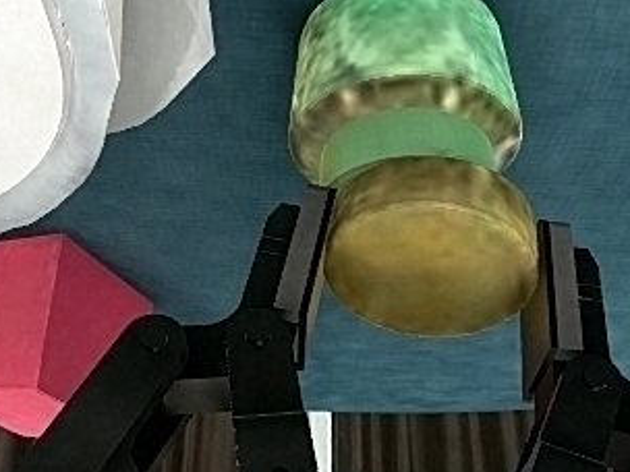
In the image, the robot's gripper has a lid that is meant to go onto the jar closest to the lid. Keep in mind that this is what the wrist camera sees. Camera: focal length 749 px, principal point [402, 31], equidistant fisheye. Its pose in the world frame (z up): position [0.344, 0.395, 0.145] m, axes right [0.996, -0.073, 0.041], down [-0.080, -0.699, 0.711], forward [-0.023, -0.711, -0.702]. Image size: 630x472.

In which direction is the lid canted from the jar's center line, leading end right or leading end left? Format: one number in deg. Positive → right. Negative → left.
7

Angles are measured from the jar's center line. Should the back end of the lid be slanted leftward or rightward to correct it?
It should be slanted rightward.

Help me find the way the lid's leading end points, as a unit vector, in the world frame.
[0.12, -0.22, -0.97]

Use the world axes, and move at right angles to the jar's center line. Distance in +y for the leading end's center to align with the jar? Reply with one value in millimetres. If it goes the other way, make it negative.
1

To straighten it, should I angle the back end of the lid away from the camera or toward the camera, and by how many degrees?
Away from the camera, 13 degrees

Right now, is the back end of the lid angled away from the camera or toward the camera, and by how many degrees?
Toward the camera, 13 degrees

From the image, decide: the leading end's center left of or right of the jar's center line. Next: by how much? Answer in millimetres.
Right, 5 mm

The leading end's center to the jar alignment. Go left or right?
Left

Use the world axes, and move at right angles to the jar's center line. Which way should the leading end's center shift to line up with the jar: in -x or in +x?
-x

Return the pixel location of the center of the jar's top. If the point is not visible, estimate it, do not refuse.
[409, 207]

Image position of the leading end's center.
[433, 229]

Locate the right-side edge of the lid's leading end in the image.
[536, 231]

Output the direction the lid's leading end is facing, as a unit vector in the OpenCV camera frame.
[0.10, -0.54, 0.83]

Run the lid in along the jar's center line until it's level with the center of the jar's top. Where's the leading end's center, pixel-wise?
[431, 207]
